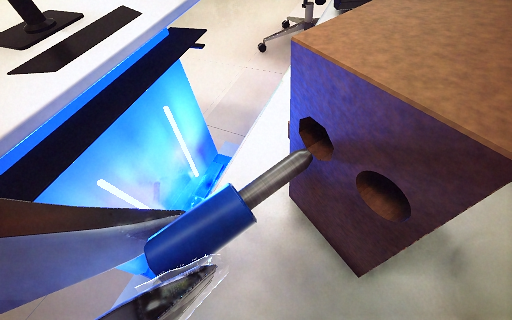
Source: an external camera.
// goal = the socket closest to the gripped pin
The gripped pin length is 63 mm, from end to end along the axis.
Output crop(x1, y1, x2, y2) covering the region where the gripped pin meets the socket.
crop(150, 70, 370, 290)
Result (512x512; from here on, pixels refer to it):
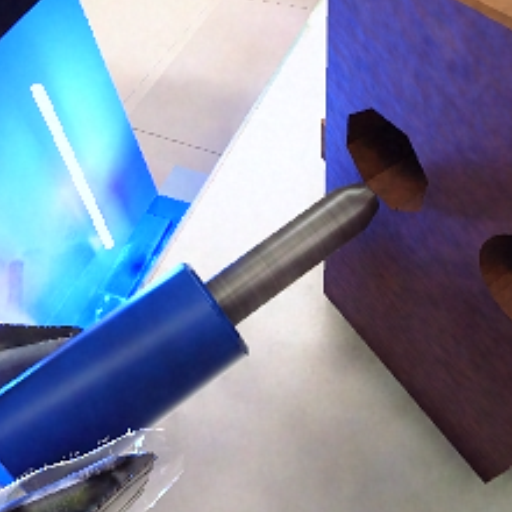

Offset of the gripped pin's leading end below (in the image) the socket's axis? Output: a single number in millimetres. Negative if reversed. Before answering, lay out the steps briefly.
Leading end at (369, 194), socket at (383, 162)
Gap along the axis ≈ 2.7 mm
Pushed straight in, it lands at (382, 186)
Its miss has a component of 20.3 px toward the bottom of the picture
Scale that way ≈ 6.43 px/mm
Offset = 20.3 / 6.43 = 3.2 mm
So: 3.2

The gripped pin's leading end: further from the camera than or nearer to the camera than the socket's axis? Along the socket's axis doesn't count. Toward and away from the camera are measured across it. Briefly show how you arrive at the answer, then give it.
Leading end at (369, 194), socket at (383, 162)
Gap along the axis ≈ 2.7 mm
Pushed straight in, it lands at (382, 186)
Its miss has a component of 13.6 px further from the camera
Scale that way ≈ 3.19 px/mm
Offset = 13.6 / 3.19 = 4.3 mm
So: Further

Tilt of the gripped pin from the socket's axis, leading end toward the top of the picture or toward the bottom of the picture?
Up

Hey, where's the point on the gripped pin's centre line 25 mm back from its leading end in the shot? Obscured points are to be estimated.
(241, 288)

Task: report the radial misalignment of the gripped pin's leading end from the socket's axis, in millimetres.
5.3
